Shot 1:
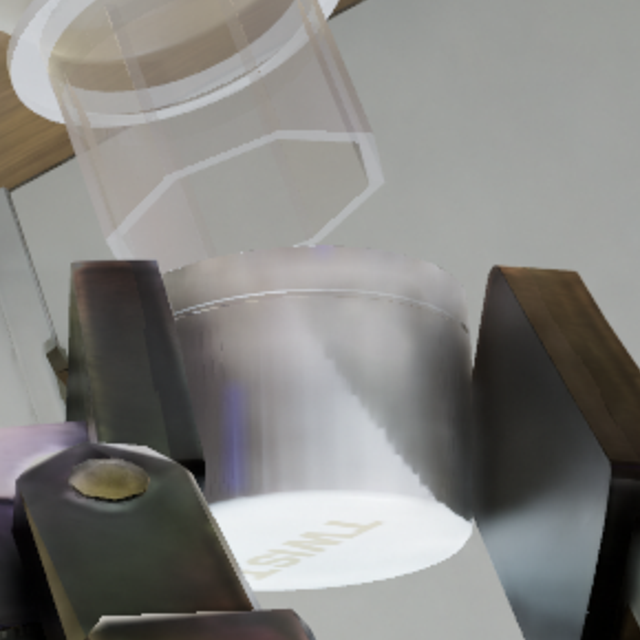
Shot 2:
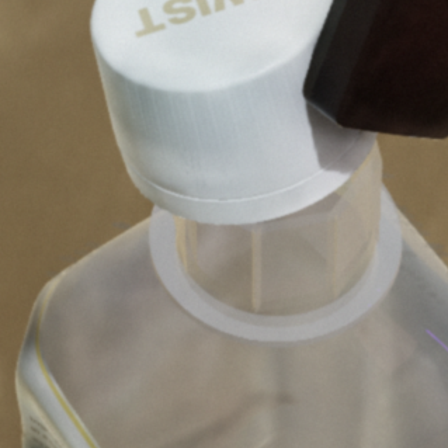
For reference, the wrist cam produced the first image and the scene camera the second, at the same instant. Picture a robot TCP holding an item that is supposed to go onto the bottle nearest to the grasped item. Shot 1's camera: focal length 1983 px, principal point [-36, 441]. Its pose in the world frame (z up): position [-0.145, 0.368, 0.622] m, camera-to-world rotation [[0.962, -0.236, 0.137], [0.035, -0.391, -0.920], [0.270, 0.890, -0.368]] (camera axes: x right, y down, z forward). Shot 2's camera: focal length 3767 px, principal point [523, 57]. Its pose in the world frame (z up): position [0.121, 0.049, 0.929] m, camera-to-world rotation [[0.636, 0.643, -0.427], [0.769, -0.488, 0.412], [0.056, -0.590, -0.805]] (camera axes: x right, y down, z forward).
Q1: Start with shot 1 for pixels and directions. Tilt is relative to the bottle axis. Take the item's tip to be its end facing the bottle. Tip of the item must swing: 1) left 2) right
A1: 1
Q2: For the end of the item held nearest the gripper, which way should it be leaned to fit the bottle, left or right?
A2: right
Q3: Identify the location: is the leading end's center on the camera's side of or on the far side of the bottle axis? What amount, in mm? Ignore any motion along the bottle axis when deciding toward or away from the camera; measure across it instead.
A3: far side, 4.8 mm
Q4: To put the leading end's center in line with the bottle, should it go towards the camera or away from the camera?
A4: towards
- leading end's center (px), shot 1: [285, 319]
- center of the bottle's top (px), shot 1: [248, 210]
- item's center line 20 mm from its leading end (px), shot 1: [299, 530]
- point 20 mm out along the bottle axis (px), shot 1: [323, 406]
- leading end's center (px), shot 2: [251, 128]
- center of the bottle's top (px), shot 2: [275, 145]
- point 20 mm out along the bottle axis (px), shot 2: [276, 50]
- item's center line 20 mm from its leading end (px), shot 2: [216, 10]
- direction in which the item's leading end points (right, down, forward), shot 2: [0.16, 0.71, 0.69]
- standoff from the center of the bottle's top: 9.2 mm
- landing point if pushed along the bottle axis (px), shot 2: [251, 171]
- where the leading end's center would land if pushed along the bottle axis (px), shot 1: [252, 232]
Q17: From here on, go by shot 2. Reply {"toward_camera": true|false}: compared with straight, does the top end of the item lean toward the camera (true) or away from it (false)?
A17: {"toward_camera": false}
